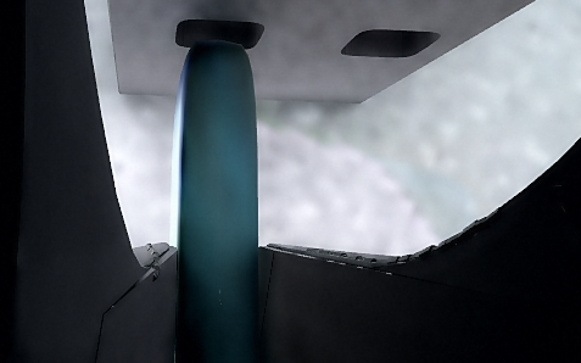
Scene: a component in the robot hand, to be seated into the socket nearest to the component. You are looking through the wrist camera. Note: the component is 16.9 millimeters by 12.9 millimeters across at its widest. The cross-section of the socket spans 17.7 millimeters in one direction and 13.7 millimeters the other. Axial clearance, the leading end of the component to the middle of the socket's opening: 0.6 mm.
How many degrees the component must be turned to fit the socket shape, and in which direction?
4° counterclockwise
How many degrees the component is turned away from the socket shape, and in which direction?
4° clockwise
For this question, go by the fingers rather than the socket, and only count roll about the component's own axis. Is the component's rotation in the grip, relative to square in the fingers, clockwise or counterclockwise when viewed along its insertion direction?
Clockwise
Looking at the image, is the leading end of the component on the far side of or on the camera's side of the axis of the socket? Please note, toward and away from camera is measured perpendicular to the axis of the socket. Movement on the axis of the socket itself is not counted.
far side
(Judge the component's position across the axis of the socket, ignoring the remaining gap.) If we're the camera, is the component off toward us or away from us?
away from us
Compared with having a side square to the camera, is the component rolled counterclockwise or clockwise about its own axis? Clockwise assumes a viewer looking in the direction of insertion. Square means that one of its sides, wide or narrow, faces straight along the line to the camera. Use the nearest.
clockwise
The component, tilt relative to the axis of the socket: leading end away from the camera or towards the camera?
away
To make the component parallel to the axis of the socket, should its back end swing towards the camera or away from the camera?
away
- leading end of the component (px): (214, 48)
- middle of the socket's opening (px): (218, 35)
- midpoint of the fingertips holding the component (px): (215, 234)
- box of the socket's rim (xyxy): [173, 17, 269, 50]
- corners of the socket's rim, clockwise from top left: (178, 17), (269, 23), (252, 50), (173, 46)
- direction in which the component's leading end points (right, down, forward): [0.00, -0.97, 0.23]
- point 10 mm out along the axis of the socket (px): (217, 97)
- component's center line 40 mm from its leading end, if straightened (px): (210, 287)
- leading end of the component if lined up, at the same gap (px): (218, 39)
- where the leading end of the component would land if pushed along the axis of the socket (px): (214, 44)
